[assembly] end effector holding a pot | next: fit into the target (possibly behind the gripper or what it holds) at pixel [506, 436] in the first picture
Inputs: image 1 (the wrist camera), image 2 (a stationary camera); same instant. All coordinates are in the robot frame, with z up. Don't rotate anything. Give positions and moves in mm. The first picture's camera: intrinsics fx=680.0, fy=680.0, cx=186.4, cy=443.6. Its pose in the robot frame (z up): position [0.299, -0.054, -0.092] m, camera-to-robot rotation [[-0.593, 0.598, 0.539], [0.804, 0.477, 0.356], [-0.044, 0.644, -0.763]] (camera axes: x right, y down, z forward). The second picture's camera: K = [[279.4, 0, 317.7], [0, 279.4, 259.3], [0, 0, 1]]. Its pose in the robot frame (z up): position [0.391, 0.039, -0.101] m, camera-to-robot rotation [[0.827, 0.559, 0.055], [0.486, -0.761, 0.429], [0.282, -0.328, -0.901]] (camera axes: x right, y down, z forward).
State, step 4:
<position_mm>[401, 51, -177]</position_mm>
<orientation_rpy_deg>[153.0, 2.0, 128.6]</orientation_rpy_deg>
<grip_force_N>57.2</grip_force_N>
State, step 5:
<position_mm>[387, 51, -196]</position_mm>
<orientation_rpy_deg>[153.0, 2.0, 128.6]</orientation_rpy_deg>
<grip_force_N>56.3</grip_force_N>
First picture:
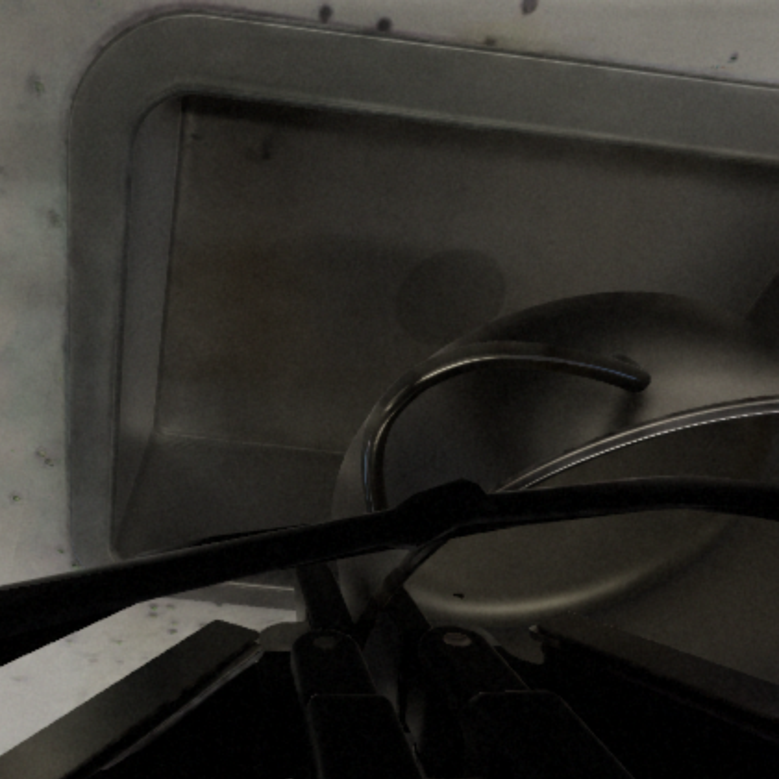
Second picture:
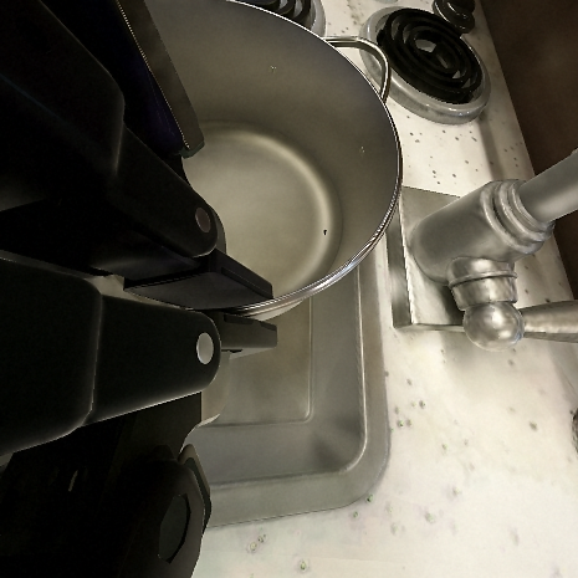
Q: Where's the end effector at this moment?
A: [387, 51, -196]
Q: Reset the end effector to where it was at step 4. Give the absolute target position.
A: [401, 51, -177]
